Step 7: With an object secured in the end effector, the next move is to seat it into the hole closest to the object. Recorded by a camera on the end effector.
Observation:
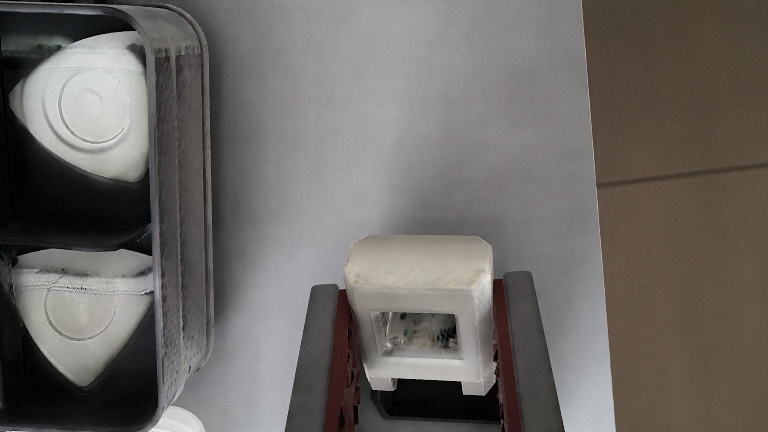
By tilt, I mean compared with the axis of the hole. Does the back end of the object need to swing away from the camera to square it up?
No
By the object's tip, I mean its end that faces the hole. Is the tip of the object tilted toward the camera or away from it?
toward
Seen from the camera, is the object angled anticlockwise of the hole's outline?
No
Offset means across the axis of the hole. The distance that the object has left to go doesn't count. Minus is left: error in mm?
-2.8 mm
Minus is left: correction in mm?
2.8 mm
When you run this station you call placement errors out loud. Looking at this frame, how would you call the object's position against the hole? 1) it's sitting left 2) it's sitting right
1
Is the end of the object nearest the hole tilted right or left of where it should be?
right
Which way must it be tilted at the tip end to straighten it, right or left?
left
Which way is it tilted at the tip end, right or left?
right
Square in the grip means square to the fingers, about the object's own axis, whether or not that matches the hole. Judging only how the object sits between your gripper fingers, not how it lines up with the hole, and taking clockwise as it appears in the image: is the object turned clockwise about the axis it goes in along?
Yes
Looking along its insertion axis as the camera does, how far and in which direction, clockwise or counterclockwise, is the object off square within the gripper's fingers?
It's 7° clockwise off square in the fingers.
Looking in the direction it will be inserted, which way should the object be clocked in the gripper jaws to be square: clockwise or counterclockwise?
Counterclockwise
